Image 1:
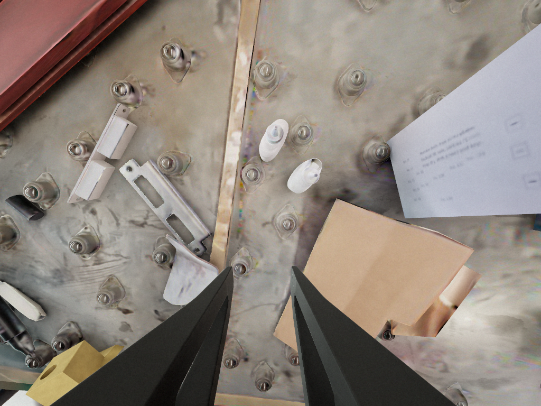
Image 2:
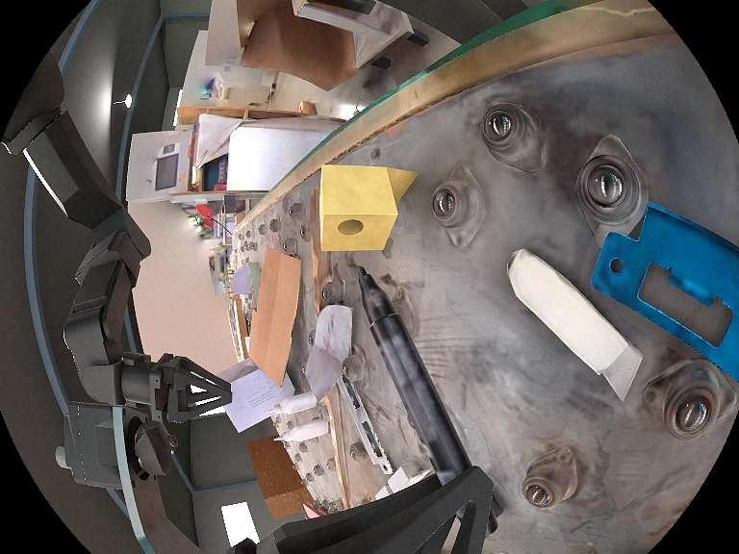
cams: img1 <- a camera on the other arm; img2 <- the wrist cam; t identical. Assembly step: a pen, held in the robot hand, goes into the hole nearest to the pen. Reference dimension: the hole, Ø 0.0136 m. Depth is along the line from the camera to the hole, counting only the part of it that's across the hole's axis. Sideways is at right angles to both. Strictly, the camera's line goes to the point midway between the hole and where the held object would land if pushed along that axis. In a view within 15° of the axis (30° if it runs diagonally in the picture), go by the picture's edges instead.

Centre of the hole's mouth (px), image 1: (48, 371)
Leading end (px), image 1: (34, 357)
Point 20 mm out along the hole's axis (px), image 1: (34, 361)
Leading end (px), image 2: (359, 266)
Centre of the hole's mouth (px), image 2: (350, 227)
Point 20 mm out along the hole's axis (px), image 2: (354, 260)
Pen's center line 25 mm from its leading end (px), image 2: (380, 311)
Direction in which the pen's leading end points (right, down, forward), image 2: [-0.39, -0.82, 0.42]
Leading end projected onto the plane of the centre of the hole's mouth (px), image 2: (354, 228)
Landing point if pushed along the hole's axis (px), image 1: (51, 369)
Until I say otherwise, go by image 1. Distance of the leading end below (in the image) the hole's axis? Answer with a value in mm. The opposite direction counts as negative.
-2.3
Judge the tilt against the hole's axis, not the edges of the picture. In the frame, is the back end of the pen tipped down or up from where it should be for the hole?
up
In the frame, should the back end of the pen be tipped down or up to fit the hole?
down
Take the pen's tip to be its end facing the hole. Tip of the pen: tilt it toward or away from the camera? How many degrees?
Away, 12.9°
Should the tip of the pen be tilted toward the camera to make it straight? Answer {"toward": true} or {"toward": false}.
{"toward": false}
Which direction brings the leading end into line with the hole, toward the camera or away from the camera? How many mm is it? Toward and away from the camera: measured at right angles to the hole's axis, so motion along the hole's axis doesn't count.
0.7 mm toward
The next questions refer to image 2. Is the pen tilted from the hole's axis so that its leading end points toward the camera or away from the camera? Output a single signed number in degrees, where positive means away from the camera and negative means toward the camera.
0.7
